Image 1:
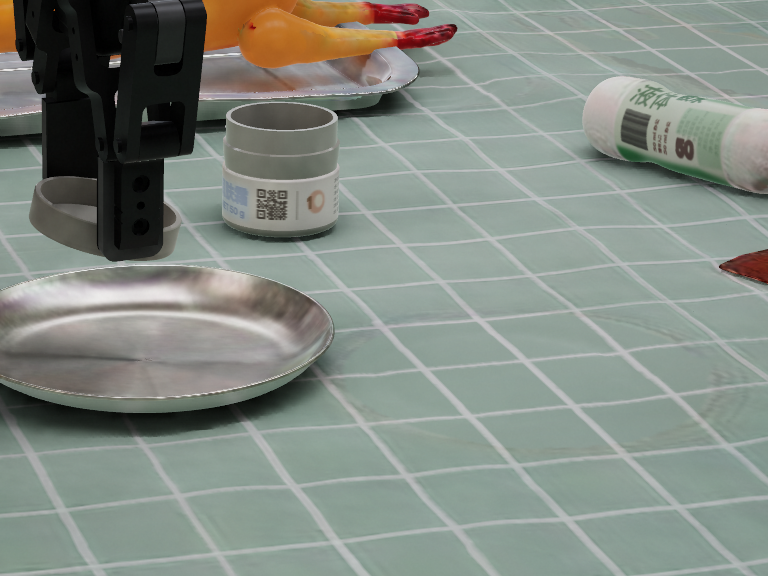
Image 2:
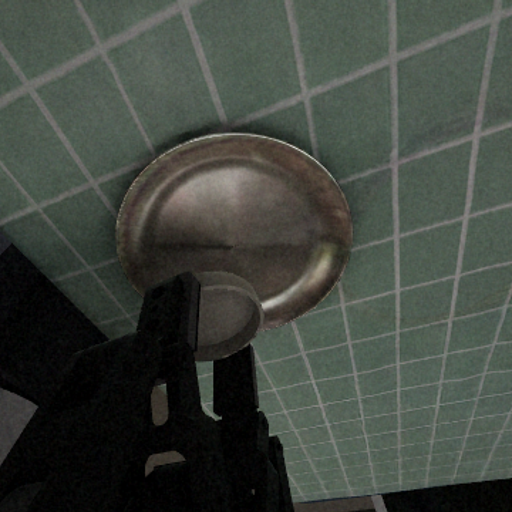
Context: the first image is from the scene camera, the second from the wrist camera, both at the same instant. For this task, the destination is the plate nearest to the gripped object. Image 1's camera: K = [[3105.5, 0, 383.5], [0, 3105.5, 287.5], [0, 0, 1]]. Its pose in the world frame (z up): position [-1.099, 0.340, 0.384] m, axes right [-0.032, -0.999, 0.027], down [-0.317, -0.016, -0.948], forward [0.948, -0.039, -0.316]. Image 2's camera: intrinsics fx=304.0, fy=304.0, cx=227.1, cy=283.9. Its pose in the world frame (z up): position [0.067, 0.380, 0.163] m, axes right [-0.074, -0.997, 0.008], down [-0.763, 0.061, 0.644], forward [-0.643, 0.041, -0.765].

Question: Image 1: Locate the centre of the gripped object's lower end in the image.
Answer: x=101, y=233
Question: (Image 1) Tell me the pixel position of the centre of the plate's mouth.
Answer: x=140, y=330
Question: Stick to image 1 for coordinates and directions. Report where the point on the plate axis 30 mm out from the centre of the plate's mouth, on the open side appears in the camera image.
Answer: x=141, y=251
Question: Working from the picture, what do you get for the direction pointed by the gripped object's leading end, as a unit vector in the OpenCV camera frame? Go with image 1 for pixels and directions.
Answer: [-0.25, 0.92, 0.30]
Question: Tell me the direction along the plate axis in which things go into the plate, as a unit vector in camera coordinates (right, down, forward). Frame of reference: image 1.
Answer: [-0.03, 0.95, 0.32]
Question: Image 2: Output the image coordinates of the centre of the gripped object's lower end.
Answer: x=208, y=311
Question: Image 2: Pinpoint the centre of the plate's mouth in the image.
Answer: x=232, y=259
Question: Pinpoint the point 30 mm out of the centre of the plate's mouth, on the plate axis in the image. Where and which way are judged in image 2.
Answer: x=233, y=292
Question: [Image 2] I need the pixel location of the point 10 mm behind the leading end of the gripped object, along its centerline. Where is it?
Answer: x=211, y=325
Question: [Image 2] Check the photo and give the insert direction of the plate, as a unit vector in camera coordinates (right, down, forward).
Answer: [-0.01, -0.64, 0.76]
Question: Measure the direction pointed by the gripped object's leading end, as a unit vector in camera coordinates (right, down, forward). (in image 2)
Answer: [-0.23, -0.62, 0.75]
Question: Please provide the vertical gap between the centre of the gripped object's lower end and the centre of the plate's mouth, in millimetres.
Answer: 38 mm
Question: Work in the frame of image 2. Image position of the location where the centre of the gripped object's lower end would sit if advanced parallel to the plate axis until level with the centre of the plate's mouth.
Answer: x=210, y=267
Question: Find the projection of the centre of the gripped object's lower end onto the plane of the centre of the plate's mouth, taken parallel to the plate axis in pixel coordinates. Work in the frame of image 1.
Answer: x=101, y=334
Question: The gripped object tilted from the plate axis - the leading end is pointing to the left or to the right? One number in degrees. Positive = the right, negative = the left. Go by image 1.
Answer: -13
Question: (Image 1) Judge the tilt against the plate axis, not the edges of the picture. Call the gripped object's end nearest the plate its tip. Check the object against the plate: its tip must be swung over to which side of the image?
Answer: Right
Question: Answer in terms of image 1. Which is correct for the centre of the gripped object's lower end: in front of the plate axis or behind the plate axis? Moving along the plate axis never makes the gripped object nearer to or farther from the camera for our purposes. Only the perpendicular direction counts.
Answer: in front
